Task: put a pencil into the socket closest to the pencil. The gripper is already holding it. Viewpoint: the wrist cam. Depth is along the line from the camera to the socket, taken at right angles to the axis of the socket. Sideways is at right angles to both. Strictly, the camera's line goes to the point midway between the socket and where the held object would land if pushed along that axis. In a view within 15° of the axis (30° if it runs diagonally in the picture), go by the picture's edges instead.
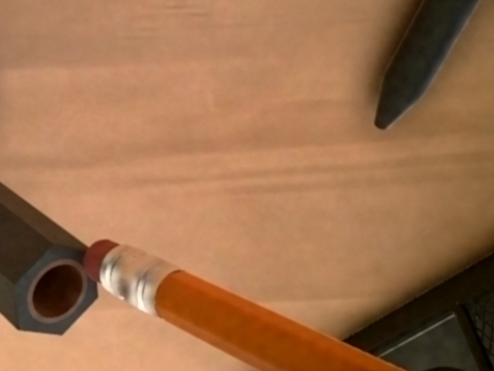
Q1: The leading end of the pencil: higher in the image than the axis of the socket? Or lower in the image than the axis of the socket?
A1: Higher

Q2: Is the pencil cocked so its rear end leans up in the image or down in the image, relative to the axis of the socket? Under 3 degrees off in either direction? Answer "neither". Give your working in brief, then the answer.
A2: Leading end at [98, 258]
30 mm back along its center line: [232, 323]
If it were straight, that would be at [221, 349]
The difference has a component of 26.7 px up in the image
At about 7.58 px/mm, that's 26.7 / 7.58 = 3.5 mm
Its rear end leans asin(3.5 / 30) = 7° that way, so its leading end points down in the image
Answer: Up

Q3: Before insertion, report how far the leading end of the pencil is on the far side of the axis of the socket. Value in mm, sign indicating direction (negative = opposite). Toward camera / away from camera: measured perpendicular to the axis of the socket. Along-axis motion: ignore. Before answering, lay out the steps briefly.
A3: Leading end at [98, 258], socket at [58, 291]
Gap along the axis ≈ 1.6 mm
Pushed straight in, it lands at [93, 254]
Its miss has a component of 4.8 px away from the camera
Scale that way ≈ 4.71 px/mm
Offset = 4.8 / 4.71 = 1.0 mm
Answer: 1.0

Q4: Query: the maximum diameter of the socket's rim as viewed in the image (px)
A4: 59 px

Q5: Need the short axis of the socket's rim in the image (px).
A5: 43 px

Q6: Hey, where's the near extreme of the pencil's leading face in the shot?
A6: [85, 247]

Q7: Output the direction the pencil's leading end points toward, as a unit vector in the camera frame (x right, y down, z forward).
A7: [-0.62, -0.20, 0.76]
